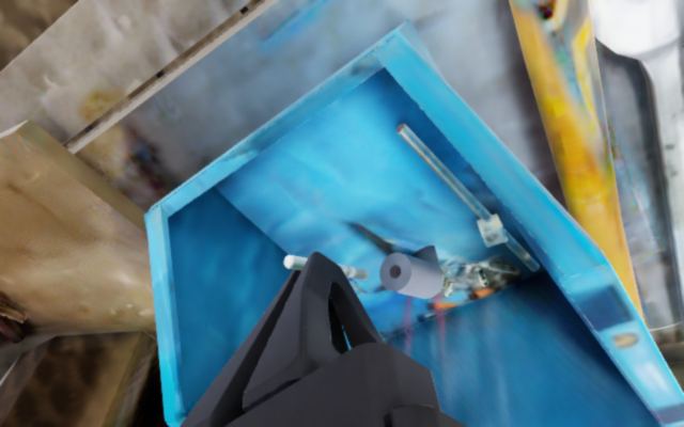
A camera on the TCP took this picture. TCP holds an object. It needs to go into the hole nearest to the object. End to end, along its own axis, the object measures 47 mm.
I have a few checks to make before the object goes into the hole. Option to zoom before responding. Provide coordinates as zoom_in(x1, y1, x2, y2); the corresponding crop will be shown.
zoom_in(320, 240, 430, 350)
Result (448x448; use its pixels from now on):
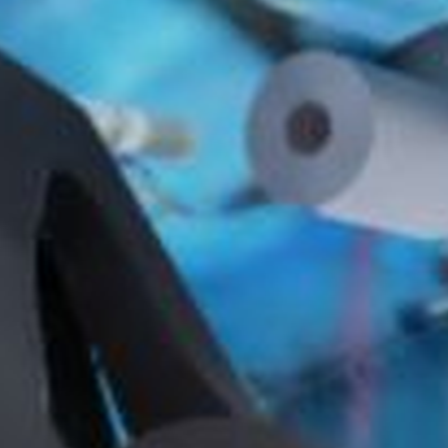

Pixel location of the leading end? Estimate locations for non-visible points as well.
[183, 141]

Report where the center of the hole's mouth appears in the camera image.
[308, 128]

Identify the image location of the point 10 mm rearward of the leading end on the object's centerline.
[126, 131]

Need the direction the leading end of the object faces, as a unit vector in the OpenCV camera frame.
[0.63, 0.20, 0.75]

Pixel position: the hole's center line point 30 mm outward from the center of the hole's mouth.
[143, 81]

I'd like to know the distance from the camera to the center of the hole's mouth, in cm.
21.7 cm

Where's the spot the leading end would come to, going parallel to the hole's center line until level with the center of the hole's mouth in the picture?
[283, 166]

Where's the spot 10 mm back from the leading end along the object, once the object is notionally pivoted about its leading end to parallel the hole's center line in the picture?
[123, 126]

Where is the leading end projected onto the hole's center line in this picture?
[208, 100]

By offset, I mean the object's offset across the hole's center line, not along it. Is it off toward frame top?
No

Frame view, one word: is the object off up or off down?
down

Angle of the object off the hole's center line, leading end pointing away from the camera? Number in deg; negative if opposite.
3

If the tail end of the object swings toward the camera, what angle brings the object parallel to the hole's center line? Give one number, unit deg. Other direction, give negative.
-3

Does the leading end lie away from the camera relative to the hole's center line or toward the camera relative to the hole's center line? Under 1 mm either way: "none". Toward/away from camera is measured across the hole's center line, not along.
away

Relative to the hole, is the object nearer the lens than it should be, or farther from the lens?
Farther
